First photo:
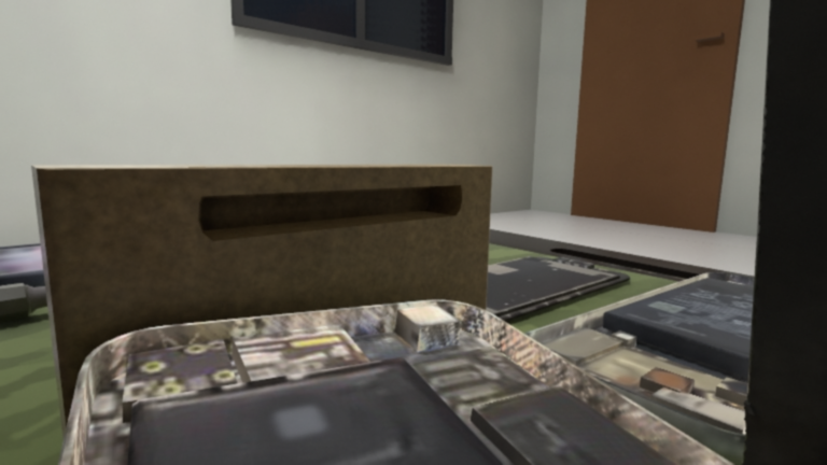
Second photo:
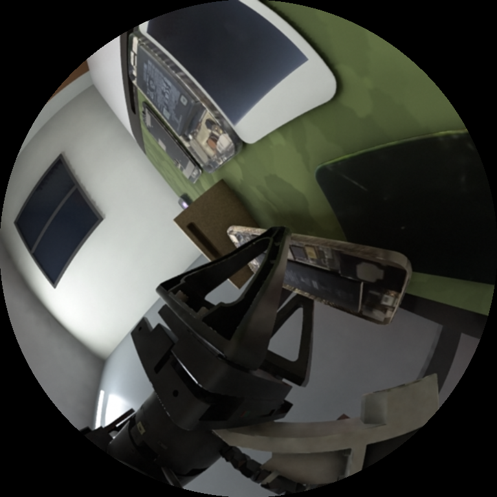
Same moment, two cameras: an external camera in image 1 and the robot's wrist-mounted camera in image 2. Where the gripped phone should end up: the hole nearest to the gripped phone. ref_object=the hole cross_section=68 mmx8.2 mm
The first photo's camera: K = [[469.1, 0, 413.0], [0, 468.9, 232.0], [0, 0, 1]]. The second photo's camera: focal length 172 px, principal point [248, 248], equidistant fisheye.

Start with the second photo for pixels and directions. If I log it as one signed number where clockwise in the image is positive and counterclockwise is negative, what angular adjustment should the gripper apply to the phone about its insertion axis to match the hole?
-3°

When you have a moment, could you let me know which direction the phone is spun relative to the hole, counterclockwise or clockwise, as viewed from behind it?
Clockwise

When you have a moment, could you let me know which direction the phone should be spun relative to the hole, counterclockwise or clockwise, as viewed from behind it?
Counterclockwise

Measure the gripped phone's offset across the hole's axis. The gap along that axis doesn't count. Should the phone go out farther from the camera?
No

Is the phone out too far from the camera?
Yes

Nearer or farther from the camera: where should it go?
nearer

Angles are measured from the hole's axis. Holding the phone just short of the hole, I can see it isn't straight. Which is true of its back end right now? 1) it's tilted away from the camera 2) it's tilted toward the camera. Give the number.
1

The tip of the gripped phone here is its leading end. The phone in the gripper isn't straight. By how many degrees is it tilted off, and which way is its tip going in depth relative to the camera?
13°, tip toward the camera

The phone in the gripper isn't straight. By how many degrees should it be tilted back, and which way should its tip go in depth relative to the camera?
13°, tip away from the camera
